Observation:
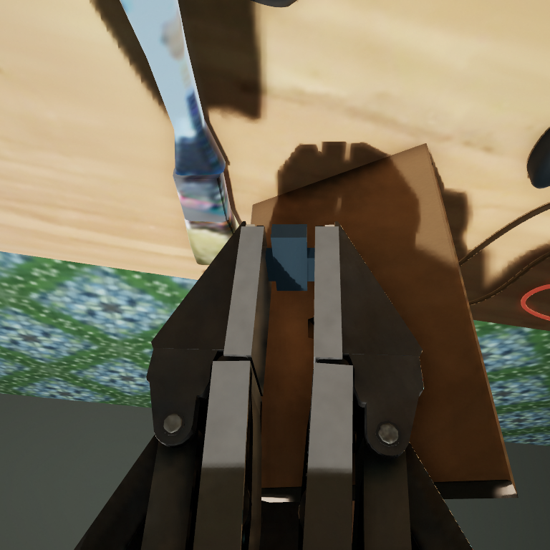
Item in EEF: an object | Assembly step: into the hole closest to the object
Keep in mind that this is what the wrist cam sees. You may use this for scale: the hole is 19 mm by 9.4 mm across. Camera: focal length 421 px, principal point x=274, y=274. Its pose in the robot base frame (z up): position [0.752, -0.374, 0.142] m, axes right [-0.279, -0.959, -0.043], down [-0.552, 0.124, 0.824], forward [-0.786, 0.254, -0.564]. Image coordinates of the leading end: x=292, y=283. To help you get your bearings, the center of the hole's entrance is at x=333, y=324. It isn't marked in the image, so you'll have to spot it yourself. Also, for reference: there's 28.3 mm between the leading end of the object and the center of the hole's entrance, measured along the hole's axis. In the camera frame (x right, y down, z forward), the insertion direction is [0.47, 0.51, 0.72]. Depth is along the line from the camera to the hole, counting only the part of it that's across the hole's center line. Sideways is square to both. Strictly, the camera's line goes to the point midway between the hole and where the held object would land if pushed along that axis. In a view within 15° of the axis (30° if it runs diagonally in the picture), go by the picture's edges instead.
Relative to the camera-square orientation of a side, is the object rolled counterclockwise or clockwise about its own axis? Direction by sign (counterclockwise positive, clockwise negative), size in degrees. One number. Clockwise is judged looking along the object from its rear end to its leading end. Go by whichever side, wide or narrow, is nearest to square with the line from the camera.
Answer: -4.3
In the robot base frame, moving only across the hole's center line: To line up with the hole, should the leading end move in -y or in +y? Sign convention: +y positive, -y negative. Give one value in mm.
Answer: -2
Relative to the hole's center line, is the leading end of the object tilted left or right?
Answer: Left
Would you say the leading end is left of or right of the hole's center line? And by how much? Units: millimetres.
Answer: Left, 1 mm
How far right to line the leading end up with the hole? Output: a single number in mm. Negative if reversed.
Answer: +1
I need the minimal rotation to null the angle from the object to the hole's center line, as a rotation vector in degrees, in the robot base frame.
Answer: [0, -2, 24]
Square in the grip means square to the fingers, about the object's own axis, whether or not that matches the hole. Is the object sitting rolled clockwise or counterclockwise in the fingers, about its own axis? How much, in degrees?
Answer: Counterclockwise, 0.8°
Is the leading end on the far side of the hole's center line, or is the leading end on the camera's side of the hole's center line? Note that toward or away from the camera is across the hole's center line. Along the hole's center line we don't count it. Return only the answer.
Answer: Far side
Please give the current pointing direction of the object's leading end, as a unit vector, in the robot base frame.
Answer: [-0.98, 0.21, 0.03]
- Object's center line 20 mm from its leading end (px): x=289, y=239
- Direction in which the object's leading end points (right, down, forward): [0.07, 0.59, 0.80]
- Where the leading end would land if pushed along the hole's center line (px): x=328, y=324
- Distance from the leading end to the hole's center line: 2 mm
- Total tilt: 24.3°
